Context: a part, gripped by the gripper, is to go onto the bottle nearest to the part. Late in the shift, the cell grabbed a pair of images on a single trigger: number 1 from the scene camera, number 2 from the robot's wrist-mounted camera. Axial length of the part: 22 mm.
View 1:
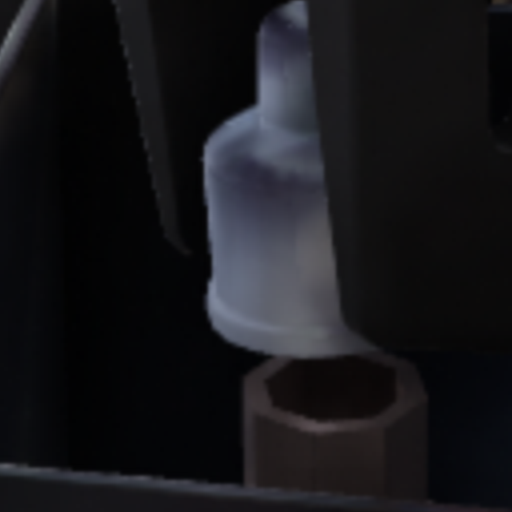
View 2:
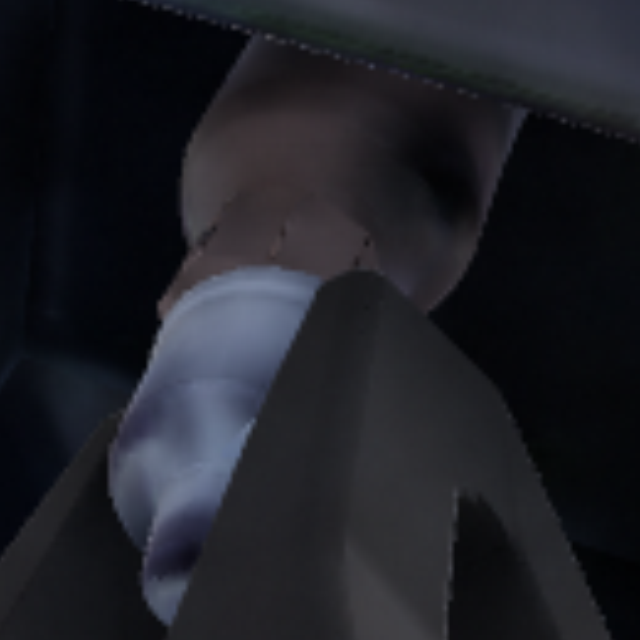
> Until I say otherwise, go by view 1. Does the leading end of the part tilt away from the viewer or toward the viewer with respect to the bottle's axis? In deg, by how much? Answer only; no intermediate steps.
4° toward
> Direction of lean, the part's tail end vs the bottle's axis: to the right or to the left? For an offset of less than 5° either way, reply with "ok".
ok
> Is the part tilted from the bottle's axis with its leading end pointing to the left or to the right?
right
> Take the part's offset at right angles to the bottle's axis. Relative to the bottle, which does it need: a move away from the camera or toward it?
toward
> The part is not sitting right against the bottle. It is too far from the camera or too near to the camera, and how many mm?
Too far from the camera, by 3.9 mm.
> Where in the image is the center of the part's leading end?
(329, 306)
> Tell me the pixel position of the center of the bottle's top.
(334, 387)
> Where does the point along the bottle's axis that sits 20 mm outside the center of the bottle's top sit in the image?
(333, 127)
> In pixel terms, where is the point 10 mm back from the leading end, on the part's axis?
(319, 173)
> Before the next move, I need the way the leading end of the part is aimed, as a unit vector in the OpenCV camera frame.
[0.09, 0.92, 0.39]
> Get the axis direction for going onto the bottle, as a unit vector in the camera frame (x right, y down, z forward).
[0.03, 0.89, 0.45]
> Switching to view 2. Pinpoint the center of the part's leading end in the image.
(290, 382)
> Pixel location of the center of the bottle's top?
(251, 338)
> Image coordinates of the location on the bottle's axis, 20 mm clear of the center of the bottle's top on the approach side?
(139, 537)
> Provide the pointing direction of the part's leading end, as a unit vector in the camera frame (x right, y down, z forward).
[0.35, -0.41, 0.84]
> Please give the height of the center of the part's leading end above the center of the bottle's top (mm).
4.2
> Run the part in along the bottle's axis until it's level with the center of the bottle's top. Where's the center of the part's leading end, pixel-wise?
(310, 343)
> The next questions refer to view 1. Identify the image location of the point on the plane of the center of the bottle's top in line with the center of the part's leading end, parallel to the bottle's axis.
(329, 360)
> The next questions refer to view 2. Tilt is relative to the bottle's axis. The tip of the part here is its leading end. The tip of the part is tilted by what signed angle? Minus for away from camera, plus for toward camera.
-5°
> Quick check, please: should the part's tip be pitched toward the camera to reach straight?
Yes
